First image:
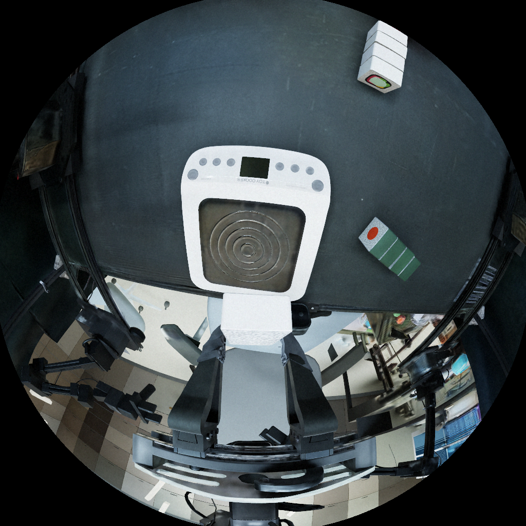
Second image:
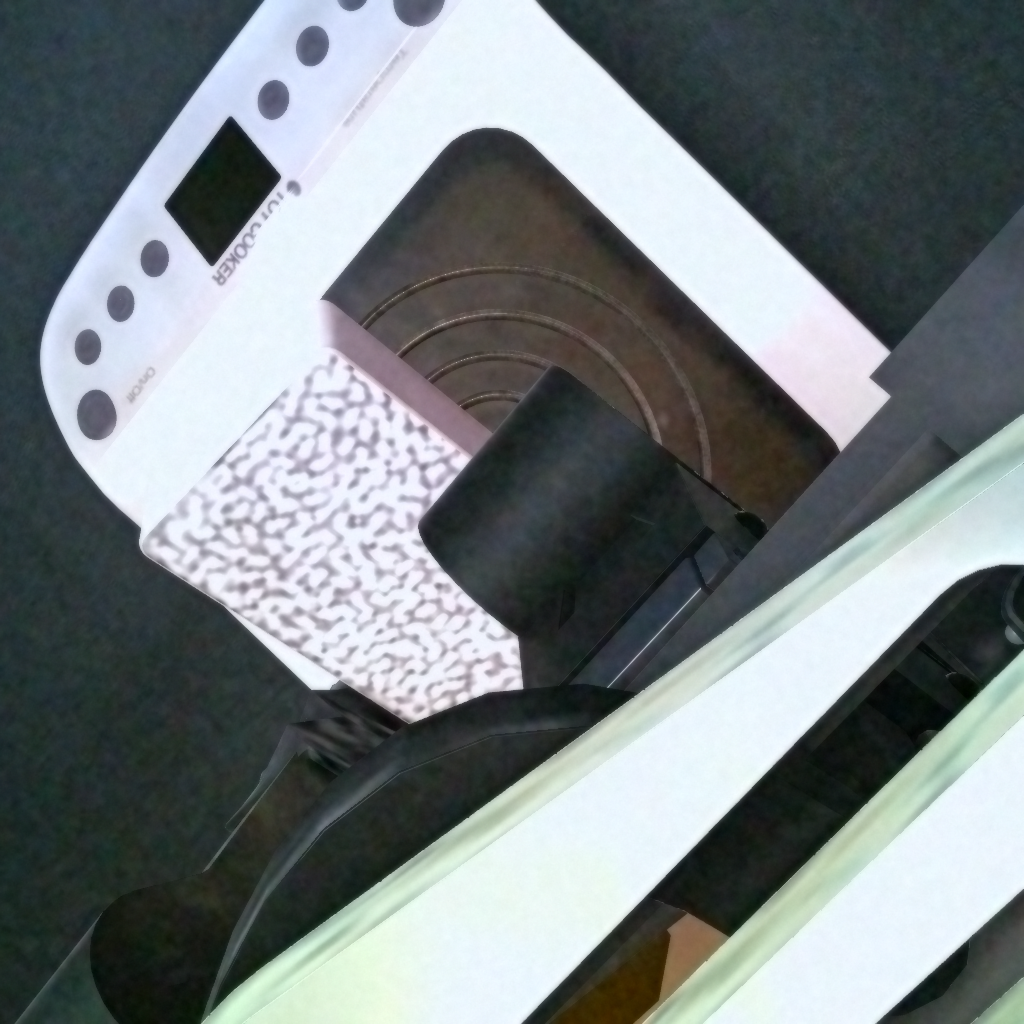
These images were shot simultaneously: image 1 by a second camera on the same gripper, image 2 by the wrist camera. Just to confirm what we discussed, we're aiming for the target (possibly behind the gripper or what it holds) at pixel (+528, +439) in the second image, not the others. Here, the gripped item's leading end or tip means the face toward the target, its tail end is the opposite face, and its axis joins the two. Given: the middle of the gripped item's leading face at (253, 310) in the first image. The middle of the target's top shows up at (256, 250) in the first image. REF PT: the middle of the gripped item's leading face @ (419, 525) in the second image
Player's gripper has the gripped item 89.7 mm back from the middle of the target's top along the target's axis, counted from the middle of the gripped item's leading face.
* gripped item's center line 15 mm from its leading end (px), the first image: (253, 331)
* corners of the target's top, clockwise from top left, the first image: (197, 182), (331, 197), (301, 303), (204, 290)
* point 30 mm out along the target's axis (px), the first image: (253, 266)
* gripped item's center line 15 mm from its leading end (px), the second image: (430, 575)
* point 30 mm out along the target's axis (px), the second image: (496, 473)
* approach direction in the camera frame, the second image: [0.23, -0.28, 0.93]
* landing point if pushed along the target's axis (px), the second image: (541, 408)
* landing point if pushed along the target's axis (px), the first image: (263, 249)
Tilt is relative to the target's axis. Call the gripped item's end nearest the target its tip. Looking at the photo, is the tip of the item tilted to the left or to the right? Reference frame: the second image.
To the left.
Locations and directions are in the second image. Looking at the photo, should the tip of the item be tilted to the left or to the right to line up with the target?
To the right.
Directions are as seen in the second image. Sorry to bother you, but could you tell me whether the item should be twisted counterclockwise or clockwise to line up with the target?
Counterclockwise
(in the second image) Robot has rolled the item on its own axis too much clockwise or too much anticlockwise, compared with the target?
clockwise
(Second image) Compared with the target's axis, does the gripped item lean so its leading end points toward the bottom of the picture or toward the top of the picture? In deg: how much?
11° up
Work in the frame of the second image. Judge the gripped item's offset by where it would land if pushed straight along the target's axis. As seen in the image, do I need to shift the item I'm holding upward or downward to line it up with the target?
downward
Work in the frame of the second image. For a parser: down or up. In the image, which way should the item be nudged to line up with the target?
down
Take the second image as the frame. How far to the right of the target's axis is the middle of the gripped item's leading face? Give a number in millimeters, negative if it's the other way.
+2.8
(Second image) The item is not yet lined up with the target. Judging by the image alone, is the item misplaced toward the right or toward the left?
Toward the right
